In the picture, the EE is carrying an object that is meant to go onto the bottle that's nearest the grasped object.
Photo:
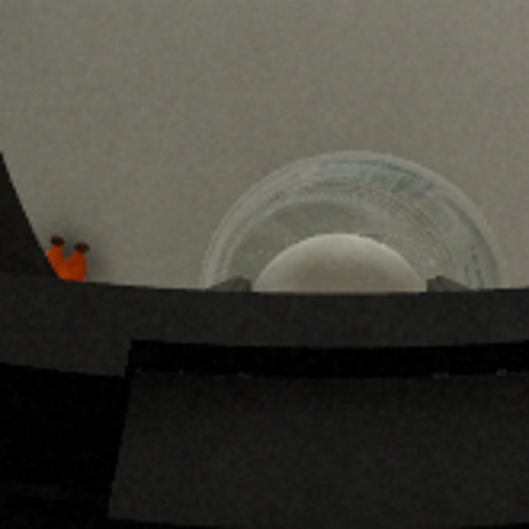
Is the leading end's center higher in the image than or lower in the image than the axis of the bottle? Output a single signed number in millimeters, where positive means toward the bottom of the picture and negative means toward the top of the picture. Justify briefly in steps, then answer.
Leading end at (339, 318), bottle at (380, 300)
Gap along the axis ≈ 4.5 mm
Pushed straight on, it lands at (337, 317)
Its miss has a component of 16.6 px toward the bottom of the picture
Scale that way ≈ 5.82 px/mm
Offset = 16.6 / 5.82 = 2.9 mm
=> 2.9

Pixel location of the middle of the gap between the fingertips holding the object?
(332, 299)

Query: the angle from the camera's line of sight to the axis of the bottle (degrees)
7°

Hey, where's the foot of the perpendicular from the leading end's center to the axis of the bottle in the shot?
(383, 301)
